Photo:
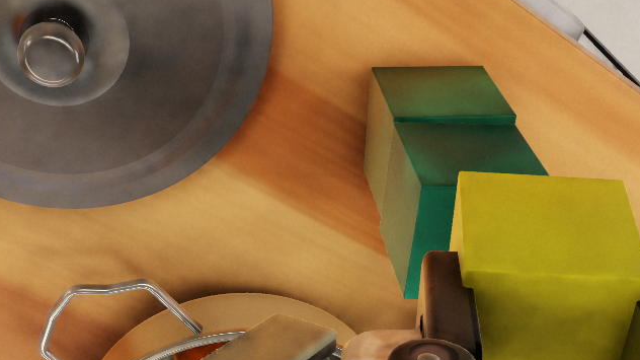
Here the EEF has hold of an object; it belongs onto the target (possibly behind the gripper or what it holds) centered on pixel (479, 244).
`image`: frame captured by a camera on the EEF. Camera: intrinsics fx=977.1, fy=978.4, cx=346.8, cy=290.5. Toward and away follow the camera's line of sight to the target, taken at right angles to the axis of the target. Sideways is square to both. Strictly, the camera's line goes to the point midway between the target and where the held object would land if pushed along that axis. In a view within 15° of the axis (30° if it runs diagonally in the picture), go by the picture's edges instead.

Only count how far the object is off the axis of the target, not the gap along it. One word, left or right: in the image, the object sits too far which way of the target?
right

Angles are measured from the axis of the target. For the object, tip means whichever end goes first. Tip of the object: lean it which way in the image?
Left

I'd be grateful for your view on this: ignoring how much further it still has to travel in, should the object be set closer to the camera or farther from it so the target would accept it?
farther

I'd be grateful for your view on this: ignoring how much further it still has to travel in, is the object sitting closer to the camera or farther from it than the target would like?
closer

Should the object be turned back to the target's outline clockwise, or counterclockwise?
clockwise

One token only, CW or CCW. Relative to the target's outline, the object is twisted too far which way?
CCW
